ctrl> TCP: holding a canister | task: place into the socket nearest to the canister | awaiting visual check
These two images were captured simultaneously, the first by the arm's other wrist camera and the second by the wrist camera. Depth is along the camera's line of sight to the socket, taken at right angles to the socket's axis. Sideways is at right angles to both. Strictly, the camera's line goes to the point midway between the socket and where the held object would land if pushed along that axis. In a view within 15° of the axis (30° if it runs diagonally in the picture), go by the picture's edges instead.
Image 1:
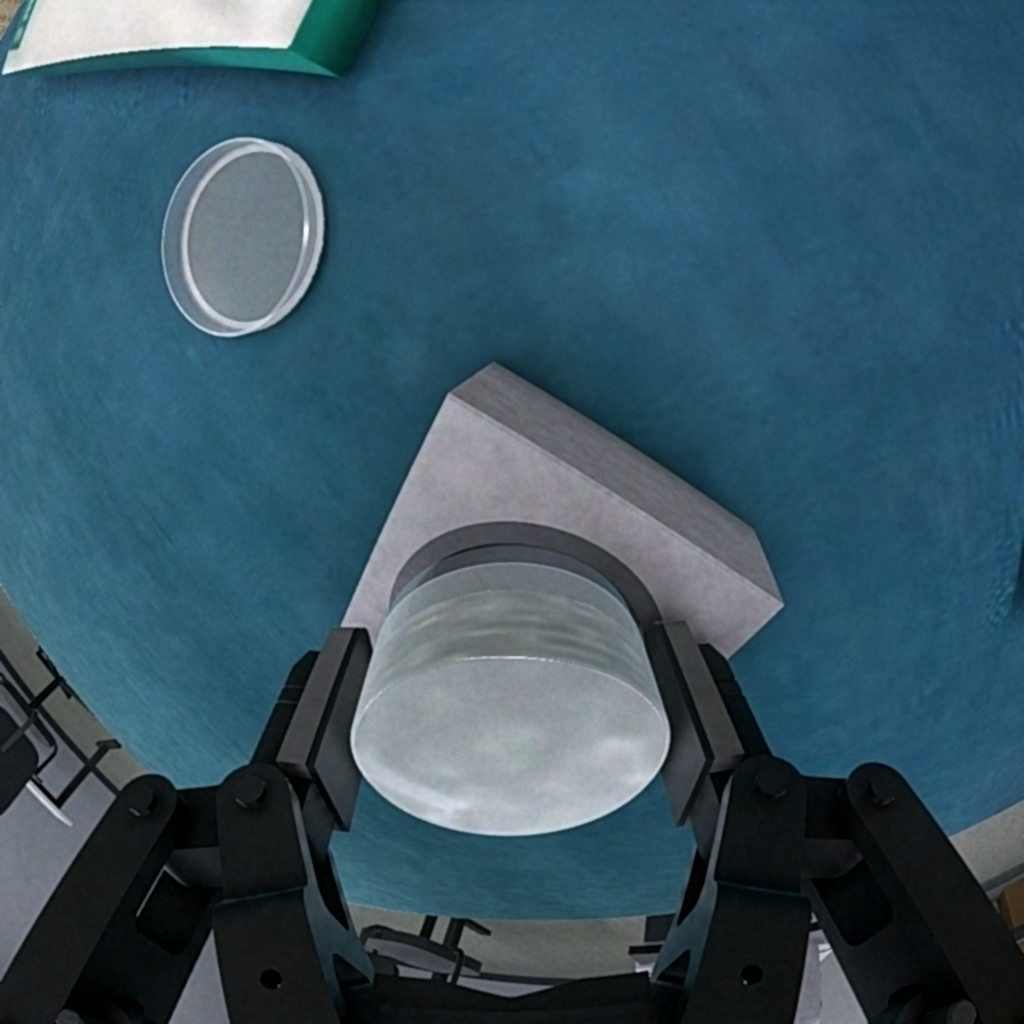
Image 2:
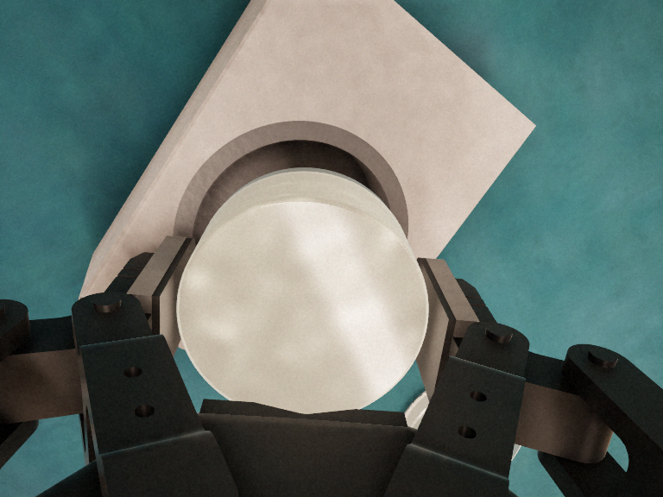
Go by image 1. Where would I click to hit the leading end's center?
(509, 653)

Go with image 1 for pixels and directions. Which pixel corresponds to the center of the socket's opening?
(521, 647)

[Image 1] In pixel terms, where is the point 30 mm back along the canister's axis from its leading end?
(510, 765)

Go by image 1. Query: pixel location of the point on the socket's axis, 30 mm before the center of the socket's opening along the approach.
(491, 746)

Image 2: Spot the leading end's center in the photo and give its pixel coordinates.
(305, 267)

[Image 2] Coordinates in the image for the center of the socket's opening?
(296, 241)

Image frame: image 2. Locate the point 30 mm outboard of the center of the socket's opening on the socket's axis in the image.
(321, 286)

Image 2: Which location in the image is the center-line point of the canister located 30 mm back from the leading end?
(303, 318)

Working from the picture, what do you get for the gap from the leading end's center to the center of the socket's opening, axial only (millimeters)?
7.6 mm

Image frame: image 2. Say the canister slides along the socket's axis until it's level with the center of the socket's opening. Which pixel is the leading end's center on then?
(299, 256)

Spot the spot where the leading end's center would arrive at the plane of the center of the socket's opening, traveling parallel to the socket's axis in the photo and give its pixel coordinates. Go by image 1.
(516, 632)

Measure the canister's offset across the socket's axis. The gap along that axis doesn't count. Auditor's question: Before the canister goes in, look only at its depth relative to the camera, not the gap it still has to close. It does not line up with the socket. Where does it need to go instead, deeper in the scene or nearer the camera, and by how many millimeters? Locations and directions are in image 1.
Deeper in the scene, 4.3 mm

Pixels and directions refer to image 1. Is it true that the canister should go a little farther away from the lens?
Yes

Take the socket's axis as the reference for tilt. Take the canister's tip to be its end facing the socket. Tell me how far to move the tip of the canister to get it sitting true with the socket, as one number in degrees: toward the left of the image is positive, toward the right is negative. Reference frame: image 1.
-12.7°

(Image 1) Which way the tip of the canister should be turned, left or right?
It should be turned to the right.

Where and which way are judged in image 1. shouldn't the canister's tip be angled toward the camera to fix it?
yes

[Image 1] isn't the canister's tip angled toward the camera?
no

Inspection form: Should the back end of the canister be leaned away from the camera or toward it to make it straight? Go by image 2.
The back end should be leaned 7.0° away from the camera.
